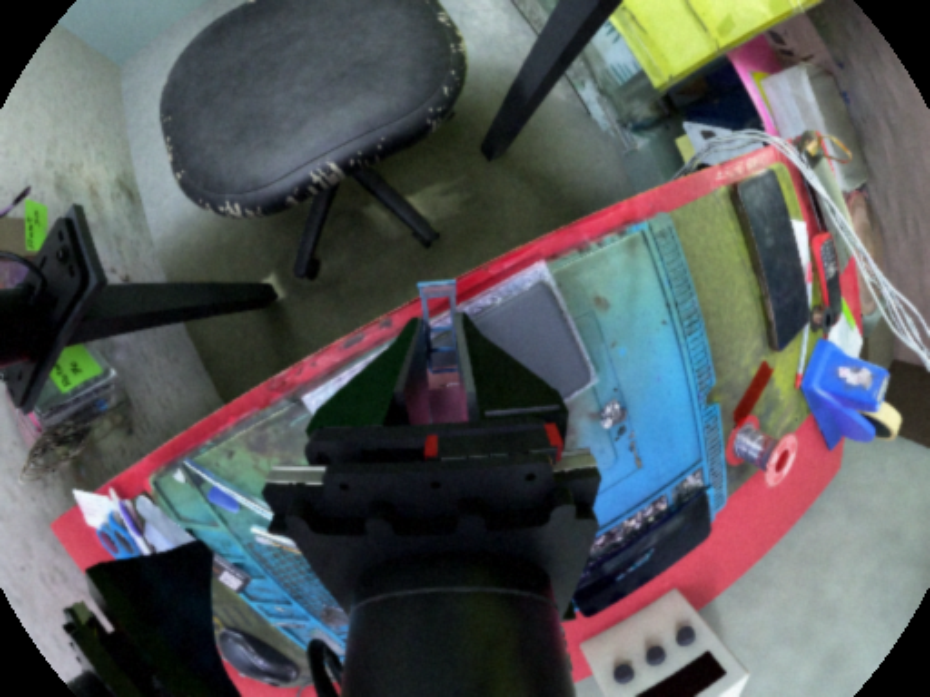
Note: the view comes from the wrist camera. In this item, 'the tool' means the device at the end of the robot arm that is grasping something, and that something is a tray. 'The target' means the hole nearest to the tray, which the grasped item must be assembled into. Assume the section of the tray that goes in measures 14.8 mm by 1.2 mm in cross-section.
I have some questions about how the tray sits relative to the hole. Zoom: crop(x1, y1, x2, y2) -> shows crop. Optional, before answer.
crop(370, 250, 560, 440)
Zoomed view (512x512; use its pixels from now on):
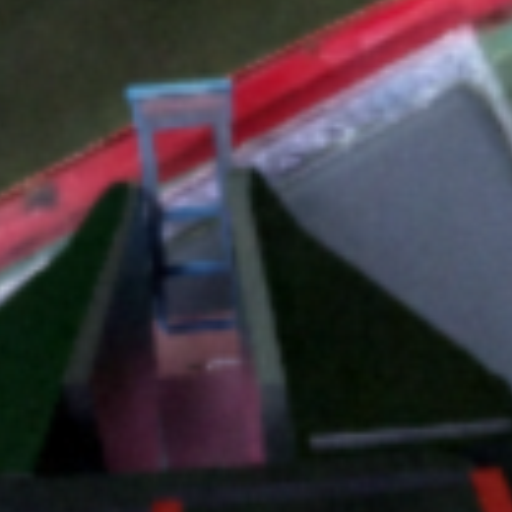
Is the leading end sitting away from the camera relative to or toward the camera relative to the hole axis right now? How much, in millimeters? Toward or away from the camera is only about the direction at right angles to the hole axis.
Hard to tell from this view: probably between 1.0 mm away and 14.0 mm away. I'd look again from closer, or from another side.
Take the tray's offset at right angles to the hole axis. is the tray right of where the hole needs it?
no
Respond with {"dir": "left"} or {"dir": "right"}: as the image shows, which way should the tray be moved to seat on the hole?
{"dir": "right"}
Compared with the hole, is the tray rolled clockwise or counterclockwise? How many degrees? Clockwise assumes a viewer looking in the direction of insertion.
Clockwise, 6 degrees
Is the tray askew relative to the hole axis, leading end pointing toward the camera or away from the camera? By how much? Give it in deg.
Away, 9 degrees
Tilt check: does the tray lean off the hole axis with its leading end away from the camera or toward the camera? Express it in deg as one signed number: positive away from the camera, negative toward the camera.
+9
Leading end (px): (201, 331)
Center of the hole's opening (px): (239, 361)
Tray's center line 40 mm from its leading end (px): (180, 97)
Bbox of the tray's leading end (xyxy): [160, 326, 243, 335]
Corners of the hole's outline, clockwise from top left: (192, 364), (284, 354), (286, 357), (193, 367)
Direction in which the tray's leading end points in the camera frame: [0.07, 0.94, 0.33]
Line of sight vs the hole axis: 74 degrees
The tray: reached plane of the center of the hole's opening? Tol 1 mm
No
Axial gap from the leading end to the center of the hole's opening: 5.0 mm
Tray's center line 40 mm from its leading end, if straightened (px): (181, 94)
